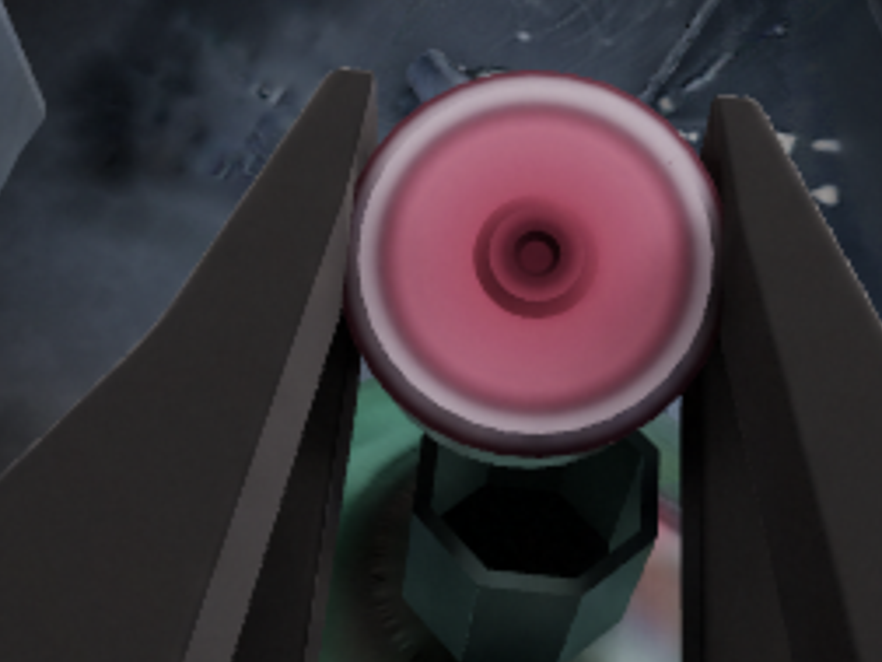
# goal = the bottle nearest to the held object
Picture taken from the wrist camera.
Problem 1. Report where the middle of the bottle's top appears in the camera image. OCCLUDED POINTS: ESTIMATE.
[539, 482]

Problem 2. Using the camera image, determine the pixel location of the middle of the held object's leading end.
[527, 300]

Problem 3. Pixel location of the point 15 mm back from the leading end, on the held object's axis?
[533, 268]

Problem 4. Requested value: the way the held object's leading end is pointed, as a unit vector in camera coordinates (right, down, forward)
[-0.01, 0.32, 0.95]

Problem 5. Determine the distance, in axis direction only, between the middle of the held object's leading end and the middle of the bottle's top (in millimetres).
11

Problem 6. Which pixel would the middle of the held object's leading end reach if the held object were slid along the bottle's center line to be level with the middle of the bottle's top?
[512, 373]

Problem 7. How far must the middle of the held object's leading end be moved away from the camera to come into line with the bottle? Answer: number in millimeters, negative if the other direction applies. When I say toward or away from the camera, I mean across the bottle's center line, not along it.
-9

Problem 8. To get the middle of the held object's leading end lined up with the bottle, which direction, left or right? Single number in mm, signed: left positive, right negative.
-4

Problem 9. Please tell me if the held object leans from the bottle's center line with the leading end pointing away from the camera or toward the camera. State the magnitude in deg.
26° away

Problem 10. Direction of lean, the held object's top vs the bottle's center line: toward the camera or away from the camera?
Toward
